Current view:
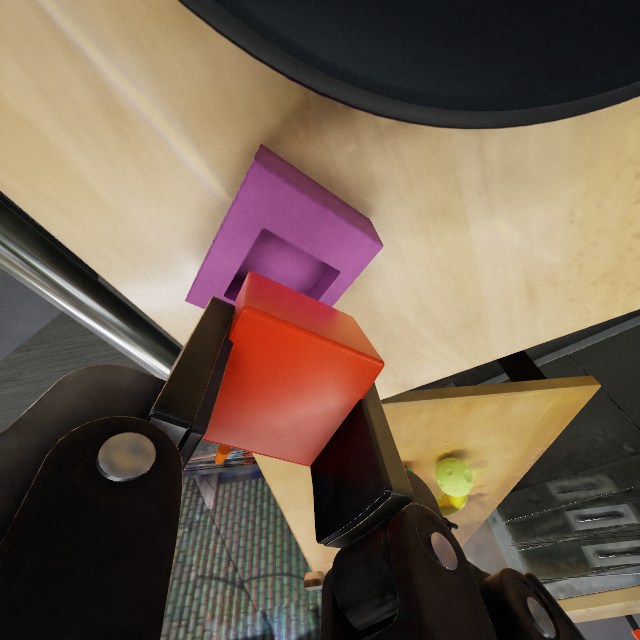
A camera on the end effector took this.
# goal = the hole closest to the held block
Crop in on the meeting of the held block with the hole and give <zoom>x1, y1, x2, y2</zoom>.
<zoom>60, 130, 430, 500</zoom>
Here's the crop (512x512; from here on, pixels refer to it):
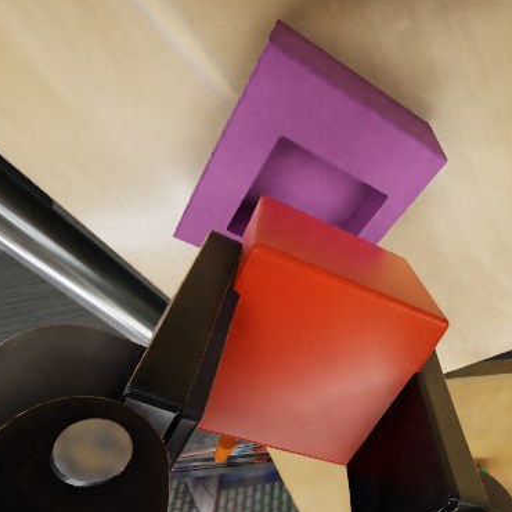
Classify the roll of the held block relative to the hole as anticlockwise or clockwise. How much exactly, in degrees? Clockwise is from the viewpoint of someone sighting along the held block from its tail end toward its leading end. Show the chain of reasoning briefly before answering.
Across its leading end, its midline runs from (229, 264) to (370, 319)
Matched to the hole, that would run from (231, 260) to (368, 323)
So it's rolled about 4° anticlockwise
Answer: anticlockwise, 4 deg
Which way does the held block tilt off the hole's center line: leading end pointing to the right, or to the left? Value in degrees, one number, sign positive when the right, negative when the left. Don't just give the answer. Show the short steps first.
Leading end at (304, 293)
20 mm back along its center line: (310, 348)
If it were straight, that would be at (301, 373)
The difference has a component of 7.8 px to the right
At about 5.85 px/mm, that's 7.8 / 5.85 = 1.3 mm
Its tail end leans asin(1.3 / 20) = 4° that way, so its leading end points to the left
Answer: -4
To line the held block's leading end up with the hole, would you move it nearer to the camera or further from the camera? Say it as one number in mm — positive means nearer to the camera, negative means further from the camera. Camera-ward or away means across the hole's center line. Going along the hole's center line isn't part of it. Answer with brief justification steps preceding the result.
Leading end at (304, 293), hole at (306, 213)
Gap along the axis ≈ 36.4 mm
Pushed straight in, it lands at (307, 203)
Its miss has a component of 10.3 px nearer to the camera
Scale that way ≈ 3.04 px/mm
Offset = 10.3 / 3.04 = 3.4 mm
Answer: -3.4
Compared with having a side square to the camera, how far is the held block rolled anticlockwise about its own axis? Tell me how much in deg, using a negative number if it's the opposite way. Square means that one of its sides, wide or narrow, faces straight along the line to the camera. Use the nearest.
-31
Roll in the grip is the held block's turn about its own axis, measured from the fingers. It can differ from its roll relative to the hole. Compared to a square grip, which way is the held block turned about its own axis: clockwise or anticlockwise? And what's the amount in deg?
anticlockwise, 5 deg
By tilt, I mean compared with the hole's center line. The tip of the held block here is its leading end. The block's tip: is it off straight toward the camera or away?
Away, by 16°.
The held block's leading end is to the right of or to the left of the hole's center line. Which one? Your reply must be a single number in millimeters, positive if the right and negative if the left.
+0.3
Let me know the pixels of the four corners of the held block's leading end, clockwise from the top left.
(262, 191), (407, 258), (337, 375), (199, 330)
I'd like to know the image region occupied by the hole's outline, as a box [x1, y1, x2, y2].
[225, 133, 389, 274]
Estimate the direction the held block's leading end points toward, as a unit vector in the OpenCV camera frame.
[-0.17, -0.40, 0.90]
